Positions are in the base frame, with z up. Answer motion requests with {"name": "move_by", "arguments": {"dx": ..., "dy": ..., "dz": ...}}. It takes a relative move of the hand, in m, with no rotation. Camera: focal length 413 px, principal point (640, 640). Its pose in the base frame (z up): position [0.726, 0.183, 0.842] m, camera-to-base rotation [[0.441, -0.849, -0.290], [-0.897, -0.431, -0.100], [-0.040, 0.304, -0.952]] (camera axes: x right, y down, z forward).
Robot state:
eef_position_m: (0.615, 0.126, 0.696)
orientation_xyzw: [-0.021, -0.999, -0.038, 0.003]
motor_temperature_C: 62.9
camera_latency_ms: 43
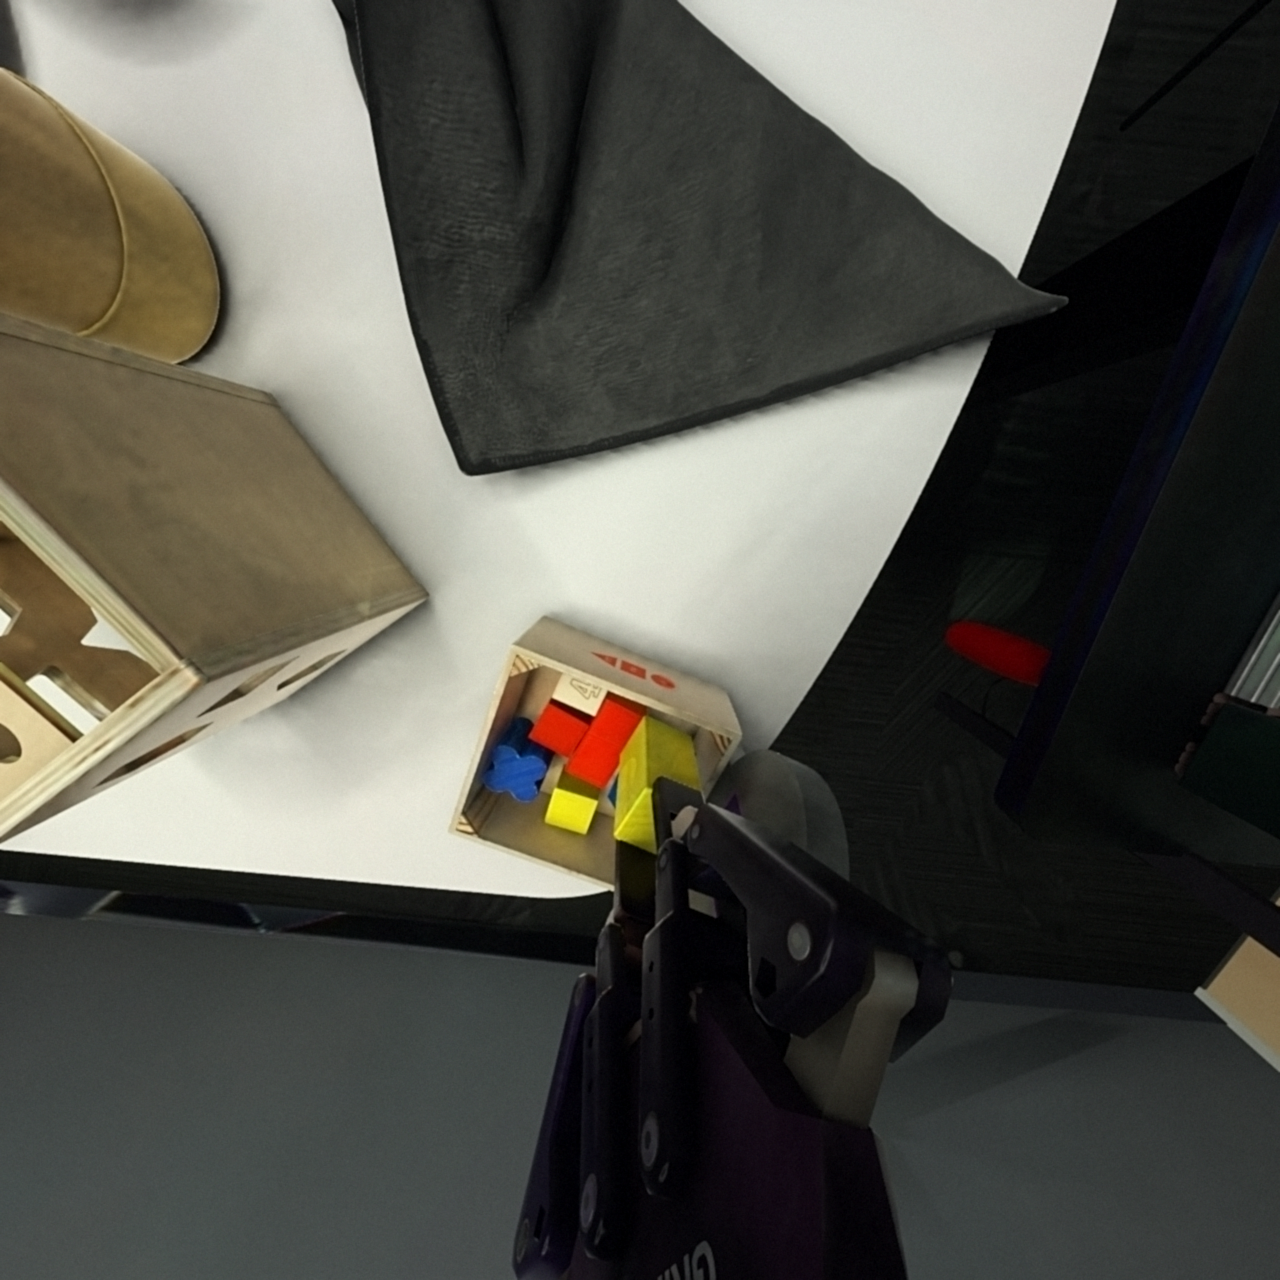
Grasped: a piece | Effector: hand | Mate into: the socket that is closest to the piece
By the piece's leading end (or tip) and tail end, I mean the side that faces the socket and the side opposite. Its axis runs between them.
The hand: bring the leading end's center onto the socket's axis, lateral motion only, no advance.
{"name": "move_by", "arguments": {"dx": -0.018, "dy": 0.000, "dz": 0.011}}
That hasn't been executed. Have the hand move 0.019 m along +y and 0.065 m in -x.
{"name": "move_by", "arguments": {"dx": -0.065, "dy": 0.019, "dz": 0.000}}
